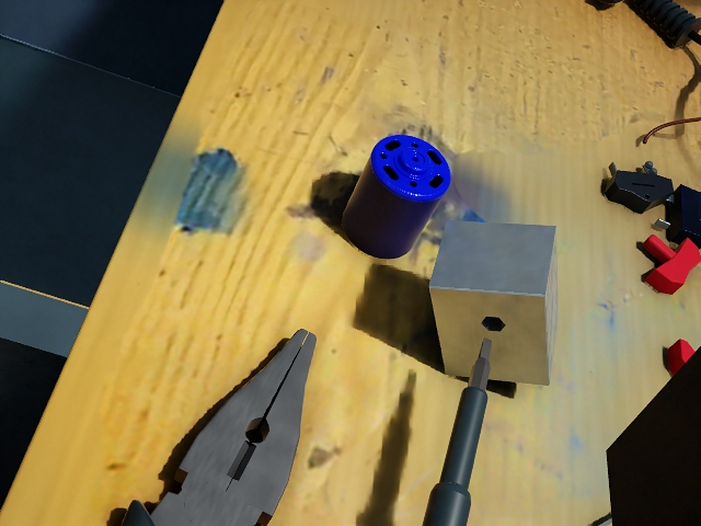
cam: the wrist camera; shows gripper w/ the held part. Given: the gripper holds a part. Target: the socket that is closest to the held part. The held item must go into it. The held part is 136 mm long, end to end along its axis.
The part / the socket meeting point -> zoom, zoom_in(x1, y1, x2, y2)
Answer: zoom_in(400, 270, 560, 430)
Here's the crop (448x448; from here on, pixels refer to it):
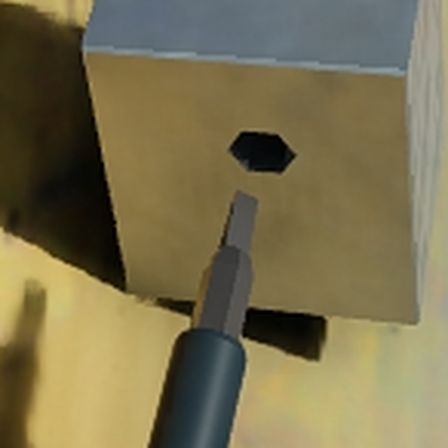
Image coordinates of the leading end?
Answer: (247, 195)
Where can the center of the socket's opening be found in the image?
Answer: (261, 152)
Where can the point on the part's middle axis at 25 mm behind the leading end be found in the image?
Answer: (195, 413)
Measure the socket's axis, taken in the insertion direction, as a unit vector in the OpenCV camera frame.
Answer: [0.26, -0.73, 0.63]
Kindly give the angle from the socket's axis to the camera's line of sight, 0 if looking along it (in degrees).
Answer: 52°
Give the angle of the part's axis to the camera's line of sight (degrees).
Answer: 57°
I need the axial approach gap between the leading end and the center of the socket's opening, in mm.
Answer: 6 mm
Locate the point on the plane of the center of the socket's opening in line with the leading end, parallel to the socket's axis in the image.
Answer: (256, 148)
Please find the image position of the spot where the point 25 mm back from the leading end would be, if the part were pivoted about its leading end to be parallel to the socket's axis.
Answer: (203, 405)
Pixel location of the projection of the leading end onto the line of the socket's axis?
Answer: (252, 199)
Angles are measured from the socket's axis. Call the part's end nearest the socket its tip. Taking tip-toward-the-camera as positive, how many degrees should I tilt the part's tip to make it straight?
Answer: -4 degrees
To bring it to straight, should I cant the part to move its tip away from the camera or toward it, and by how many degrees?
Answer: Tip away from the camera, 4°
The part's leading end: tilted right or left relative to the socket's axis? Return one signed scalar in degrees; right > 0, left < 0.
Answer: 1
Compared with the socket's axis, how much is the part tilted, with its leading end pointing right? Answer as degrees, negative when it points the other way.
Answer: 1
